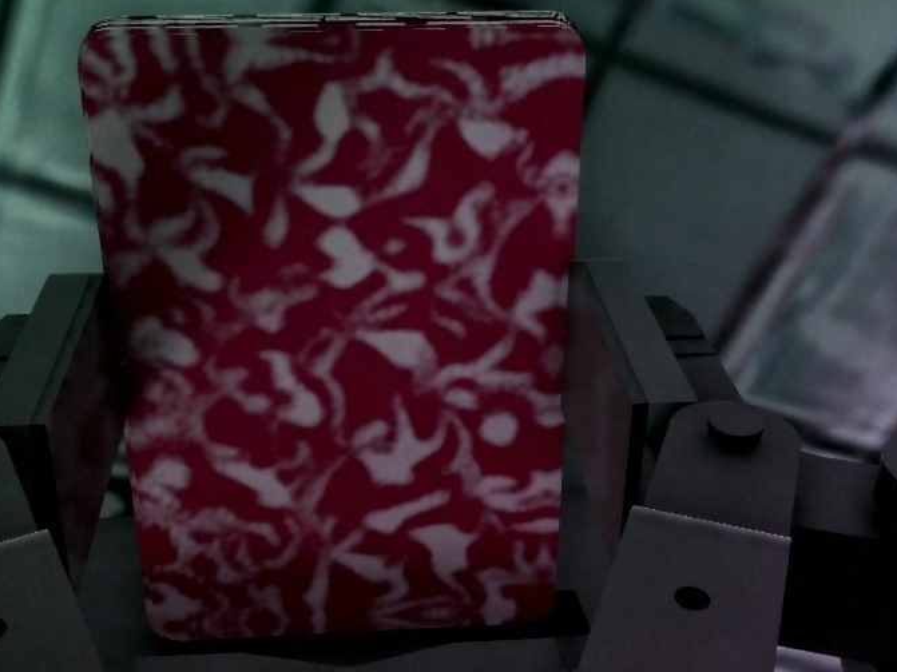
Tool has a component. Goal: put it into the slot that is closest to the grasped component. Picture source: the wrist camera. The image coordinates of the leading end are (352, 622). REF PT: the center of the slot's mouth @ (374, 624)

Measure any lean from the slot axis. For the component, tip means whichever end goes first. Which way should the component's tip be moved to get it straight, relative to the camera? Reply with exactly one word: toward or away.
away
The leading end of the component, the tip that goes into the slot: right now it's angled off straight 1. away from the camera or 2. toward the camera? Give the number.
2
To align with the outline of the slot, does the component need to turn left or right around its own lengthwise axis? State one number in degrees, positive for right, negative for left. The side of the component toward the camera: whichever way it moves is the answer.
1
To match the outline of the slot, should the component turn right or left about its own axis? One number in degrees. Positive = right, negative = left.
1
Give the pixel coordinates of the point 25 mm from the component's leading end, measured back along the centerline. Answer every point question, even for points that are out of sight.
(348, 480)
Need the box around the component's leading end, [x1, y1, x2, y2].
[160, 603, 546, 642]
